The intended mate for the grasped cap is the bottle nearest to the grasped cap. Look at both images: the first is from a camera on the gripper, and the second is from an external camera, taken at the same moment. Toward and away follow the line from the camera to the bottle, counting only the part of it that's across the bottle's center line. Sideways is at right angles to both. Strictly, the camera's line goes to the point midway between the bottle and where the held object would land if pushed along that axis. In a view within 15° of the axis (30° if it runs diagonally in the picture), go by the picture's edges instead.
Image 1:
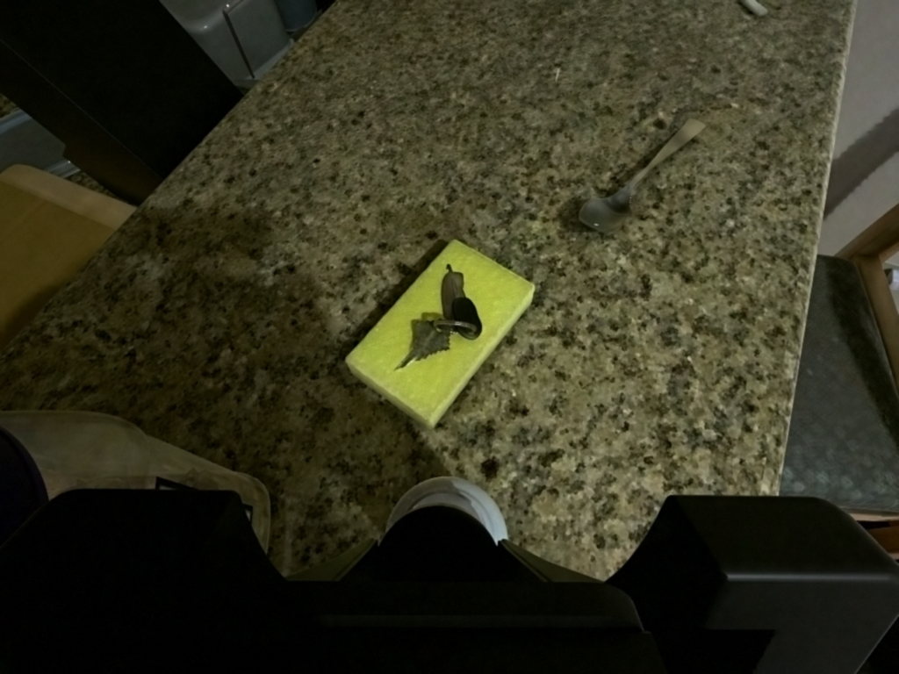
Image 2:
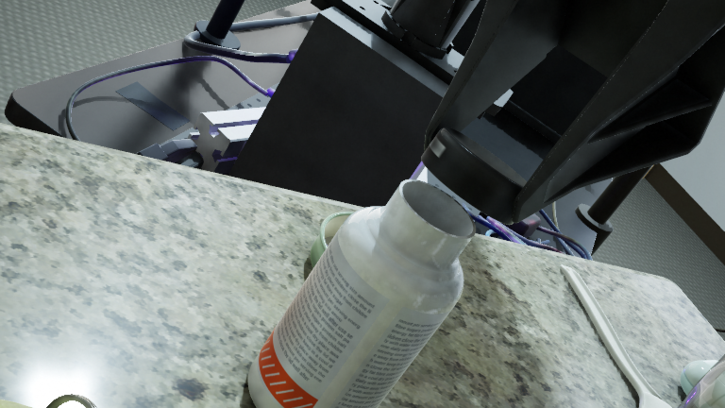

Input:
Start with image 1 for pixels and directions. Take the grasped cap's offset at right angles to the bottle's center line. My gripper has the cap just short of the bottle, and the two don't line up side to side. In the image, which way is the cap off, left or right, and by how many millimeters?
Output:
Left, 1.2 mm
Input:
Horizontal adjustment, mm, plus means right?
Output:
1.2 mm
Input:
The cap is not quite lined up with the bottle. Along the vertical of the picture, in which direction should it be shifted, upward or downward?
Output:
Upward
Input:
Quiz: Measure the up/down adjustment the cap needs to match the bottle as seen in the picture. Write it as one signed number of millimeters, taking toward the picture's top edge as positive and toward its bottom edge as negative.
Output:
+9.9 mm
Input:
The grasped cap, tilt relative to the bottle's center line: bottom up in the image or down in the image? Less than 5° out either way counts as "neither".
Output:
up
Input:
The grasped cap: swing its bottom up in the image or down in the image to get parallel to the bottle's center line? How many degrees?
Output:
down, 13°
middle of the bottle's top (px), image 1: [442, 535]
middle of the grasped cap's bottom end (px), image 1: [437, 565]
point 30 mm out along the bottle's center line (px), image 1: [437, 528]
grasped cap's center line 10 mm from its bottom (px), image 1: [437, 572]
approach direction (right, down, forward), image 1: [0.04, 0.45, 0.89]
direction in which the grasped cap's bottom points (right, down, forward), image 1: [-0.02, 0.24, 0.97]
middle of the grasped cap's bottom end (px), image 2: [466, 190]
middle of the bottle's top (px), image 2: [438, 208]
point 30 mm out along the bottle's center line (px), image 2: [484, 141]
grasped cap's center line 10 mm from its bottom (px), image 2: [483, 168]
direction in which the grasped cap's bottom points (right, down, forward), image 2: [-0.57, 0.79, 0.23]
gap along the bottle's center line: 8.0 mm
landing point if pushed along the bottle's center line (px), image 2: [454, 207]
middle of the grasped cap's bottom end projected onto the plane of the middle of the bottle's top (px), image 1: [439, 566]
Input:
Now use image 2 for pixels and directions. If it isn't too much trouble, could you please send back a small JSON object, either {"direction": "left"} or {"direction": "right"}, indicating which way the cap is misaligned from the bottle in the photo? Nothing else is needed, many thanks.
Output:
{"direction": "right"}
